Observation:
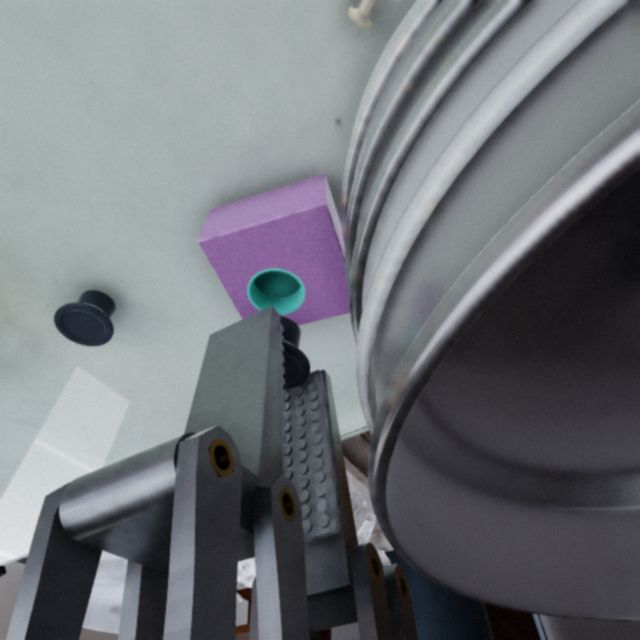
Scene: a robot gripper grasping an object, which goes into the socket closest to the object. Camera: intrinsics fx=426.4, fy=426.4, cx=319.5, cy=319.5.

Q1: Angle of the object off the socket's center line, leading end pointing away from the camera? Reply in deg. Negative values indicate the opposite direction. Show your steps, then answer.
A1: If it were straight, the object would be seen about 42° from end-on
It's seen about 48° from end-on
Its tail end leans 48 - 42 = 6° away from the camera, so its leading end points toward the camera
Final answer: -6
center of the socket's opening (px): (276, 292)
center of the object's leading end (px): (278, 331)
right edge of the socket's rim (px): (302, 295)
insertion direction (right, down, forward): [-0.01, -0.65, 0.76]
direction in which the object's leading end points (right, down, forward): [0.05, -0.72, 0.69]
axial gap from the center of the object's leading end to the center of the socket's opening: 22.2 mm
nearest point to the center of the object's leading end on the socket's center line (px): (271, 330)
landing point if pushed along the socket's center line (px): (281, 293)
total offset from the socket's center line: 2.2 mm
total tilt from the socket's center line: 7°
